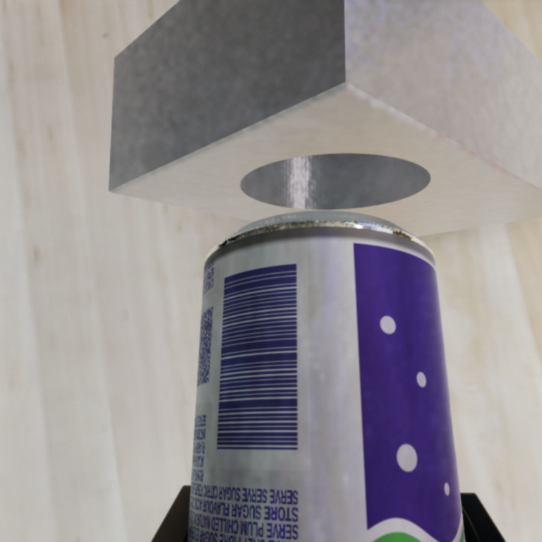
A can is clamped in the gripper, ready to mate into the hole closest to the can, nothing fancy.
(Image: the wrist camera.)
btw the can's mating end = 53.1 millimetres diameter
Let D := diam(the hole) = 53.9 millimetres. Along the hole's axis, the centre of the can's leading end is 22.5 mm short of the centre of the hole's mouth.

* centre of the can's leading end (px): (317, 250)
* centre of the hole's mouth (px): (333, 186)
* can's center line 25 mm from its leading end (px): (319, 354)
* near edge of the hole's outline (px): (334, 153)
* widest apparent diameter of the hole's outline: 190 px
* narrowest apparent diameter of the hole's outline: 56 px
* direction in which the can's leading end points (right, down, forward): [0.01, -0.94, 0.34]
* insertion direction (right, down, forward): [0.00, -0.99, 0.13]
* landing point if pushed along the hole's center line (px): (316, 159)
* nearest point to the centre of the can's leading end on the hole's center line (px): (334, 263)
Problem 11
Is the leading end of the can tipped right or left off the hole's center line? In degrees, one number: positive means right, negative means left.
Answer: -0.7
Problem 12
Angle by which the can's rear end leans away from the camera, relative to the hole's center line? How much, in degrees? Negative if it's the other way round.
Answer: -12.5
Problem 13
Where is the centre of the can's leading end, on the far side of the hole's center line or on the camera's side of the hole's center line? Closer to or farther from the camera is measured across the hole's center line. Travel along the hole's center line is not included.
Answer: camera's side
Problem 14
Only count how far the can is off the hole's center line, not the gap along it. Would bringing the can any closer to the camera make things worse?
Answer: Yes
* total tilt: 12.5°
